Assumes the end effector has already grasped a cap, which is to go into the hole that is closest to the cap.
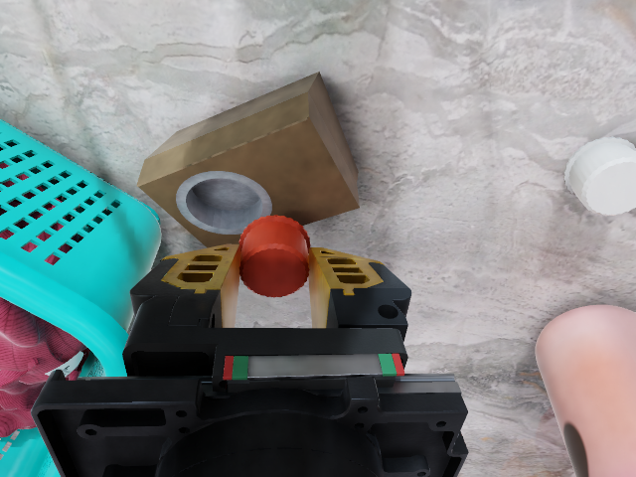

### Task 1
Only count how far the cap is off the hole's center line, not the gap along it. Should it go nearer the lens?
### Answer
Yes
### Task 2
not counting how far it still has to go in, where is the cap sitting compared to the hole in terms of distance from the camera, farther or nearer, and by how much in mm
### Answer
farther, 4.8 mm
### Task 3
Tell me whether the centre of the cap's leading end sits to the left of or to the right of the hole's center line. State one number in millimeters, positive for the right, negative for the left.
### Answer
+24.6
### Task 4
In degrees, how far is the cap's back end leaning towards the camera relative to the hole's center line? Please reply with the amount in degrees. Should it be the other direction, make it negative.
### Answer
+18
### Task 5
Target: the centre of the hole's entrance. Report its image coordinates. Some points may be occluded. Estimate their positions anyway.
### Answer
(224, 205)
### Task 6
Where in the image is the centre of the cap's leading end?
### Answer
(275, 245)
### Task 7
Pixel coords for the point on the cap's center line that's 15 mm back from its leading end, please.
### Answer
(274, 265)
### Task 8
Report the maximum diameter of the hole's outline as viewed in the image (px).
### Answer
77
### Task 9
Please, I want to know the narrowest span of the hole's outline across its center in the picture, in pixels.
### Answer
50
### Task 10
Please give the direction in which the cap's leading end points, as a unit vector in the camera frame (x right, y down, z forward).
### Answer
[-0.07, -0.57, 0.82]
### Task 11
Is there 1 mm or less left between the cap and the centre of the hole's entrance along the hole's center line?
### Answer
No
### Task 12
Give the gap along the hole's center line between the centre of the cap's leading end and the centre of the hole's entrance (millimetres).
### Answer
17.3
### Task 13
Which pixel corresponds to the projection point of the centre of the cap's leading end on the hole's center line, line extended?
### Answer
(220, 234)
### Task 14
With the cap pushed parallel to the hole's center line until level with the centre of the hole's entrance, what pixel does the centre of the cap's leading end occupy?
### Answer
(276, 216)
